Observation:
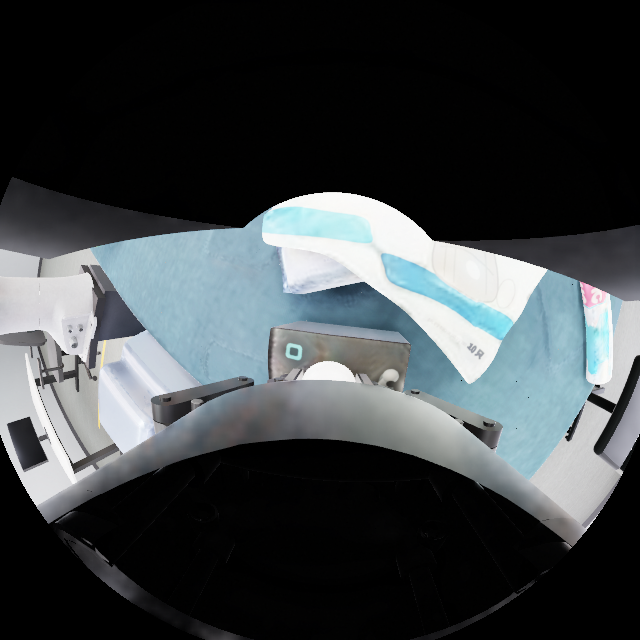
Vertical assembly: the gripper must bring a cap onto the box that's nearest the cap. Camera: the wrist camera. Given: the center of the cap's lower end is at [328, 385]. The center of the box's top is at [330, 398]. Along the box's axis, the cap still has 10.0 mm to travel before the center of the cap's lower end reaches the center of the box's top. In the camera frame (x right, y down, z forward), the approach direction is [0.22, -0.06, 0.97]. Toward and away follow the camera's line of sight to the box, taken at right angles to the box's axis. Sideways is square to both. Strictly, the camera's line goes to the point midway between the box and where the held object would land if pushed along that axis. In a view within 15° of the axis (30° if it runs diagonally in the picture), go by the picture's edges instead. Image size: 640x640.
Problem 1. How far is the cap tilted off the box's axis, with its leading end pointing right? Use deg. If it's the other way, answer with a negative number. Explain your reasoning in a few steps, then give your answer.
Leading end at [328, 385]
10 mm back along its center line: [328, 392]
If it were straight, that would be at [325, 390]
The difference has a component of 3.1 px right
At about 1.46 px/mm, that's 3.1 / 1.46 = 2.1 mm
Its rear end leans asin(2.1 / 10) = 12° that way, so its leading end points left
=> -12

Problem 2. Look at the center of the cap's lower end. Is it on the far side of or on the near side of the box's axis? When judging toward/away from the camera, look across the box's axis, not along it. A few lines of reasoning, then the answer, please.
Leading end at [328, 385], box at [330, 398]
Gap along the axis ≈ 10.0 mm
Pushed straight on, it lands at [330, 381]
Its miss has a component of 15.7 px to the near side
Scale that way ≈ 1.19 px/mm
Offset = 15.7 / 1.19 = 13.2 mm
=> Near side
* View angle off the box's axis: 25°
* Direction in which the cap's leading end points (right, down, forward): [0.07, -0.24, 0.97]
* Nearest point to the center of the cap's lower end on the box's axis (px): [327, 403]
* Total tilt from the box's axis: 14°
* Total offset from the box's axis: 14.3 mm
